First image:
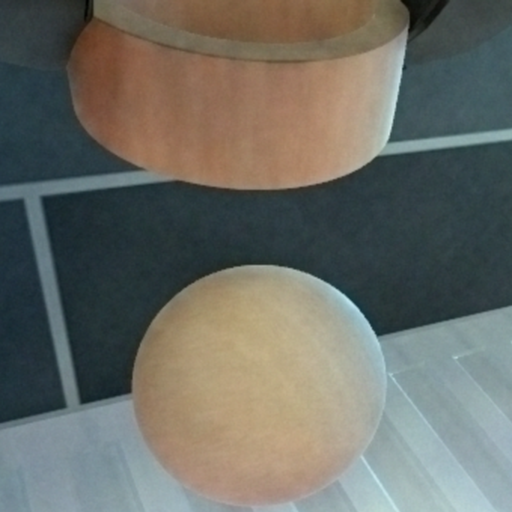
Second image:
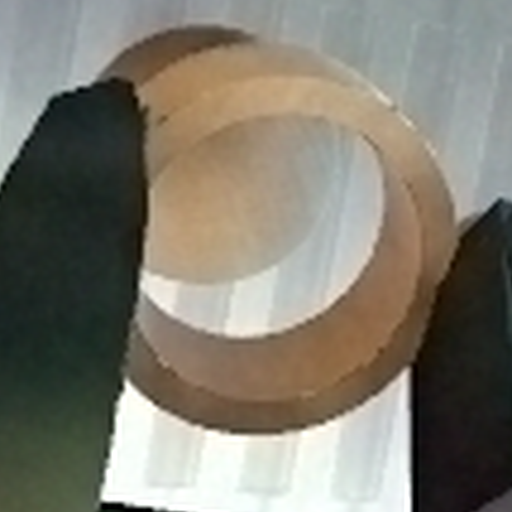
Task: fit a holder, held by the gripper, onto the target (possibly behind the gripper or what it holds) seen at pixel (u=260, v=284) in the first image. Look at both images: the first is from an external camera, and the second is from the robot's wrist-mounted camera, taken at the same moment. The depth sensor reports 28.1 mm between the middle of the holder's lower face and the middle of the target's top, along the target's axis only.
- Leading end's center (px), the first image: (239, 102)
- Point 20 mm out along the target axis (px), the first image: (261, 164)
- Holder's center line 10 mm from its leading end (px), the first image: (240, 27)
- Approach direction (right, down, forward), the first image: [-0.12, 0.78, 0.62]
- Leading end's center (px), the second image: (253, 209)
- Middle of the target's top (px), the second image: (227, 178)
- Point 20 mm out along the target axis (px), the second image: (255, 212)
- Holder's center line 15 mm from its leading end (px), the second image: (276, 259)
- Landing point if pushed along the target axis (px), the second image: (213, 161)
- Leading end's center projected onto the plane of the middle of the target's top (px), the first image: (241, 280)
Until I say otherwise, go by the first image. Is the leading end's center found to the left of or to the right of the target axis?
Left
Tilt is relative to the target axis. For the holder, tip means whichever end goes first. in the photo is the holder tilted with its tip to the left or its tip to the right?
left
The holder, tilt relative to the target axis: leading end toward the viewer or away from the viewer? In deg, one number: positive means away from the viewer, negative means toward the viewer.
6.9
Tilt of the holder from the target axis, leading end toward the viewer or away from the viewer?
Away
